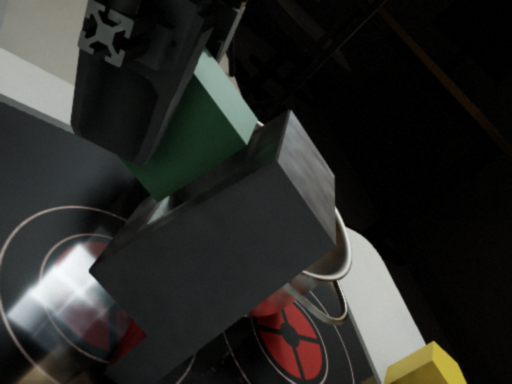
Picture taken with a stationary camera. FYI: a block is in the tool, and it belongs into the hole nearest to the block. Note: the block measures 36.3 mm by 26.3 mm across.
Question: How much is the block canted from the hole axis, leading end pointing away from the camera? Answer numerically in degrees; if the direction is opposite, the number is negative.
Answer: 0

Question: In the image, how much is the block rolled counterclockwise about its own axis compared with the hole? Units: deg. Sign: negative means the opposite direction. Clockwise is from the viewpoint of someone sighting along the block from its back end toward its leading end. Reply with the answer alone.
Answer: 1

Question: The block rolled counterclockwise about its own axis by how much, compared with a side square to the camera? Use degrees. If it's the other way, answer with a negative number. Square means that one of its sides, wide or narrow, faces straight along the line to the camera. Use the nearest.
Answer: -23

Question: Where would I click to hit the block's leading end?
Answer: (209, 160)

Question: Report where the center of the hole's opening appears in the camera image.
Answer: (201, 180)

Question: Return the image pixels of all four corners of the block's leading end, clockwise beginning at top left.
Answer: (179, 171), (258, 119), (247, 145), (157, 203)

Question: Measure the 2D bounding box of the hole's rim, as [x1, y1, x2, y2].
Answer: [145, 138, 253, 225]

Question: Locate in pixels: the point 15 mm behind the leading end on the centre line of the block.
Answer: (181, 124)

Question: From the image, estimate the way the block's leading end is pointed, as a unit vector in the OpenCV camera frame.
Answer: [0.58, 0.76, 0.29]

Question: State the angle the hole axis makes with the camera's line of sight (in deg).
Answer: 78 degrees

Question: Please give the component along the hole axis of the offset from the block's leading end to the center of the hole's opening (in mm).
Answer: 3.2 mm

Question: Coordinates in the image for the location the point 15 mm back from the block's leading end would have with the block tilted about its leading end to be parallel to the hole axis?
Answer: (182, 123)

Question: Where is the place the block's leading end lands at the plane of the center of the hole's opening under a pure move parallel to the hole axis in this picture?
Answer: (215, 167)

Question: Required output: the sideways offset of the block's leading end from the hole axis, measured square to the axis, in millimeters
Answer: 6.7 mm
